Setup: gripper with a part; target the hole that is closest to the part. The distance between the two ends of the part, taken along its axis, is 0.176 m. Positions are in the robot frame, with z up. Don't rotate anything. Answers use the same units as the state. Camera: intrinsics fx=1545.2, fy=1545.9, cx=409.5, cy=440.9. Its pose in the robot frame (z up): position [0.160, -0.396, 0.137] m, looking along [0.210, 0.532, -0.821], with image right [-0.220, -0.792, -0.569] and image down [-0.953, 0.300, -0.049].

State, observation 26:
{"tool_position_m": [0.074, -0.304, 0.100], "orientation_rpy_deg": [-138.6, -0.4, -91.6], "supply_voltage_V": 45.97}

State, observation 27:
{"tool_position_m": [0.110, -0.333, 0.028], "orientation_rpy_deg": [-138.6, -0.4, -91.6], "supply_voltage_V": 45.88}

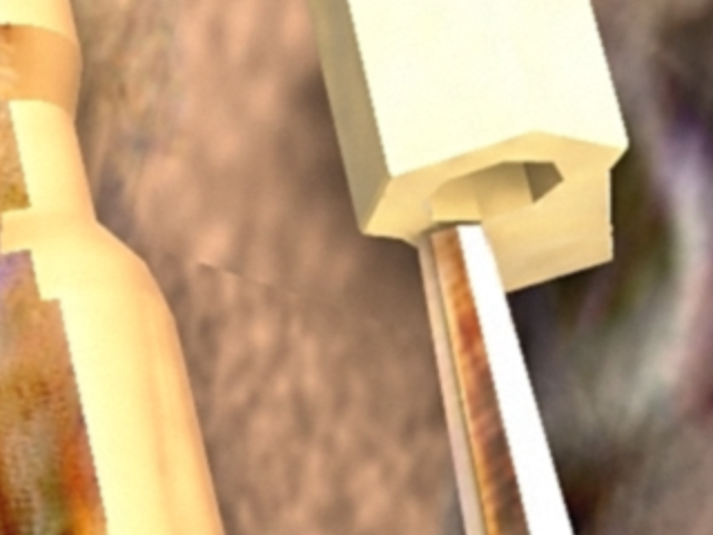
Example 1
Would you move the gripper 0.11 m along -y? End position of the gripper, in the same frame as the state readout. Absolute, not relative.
[0.110, -0.443, 0.028]
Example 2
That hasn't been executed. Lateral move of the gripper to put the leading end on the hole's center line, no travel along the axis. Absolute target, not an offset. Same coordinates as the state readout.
[0.110, -0.339, 0.031]
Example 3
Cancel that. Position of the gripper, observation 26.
[0.074, -0.304, 0.100]
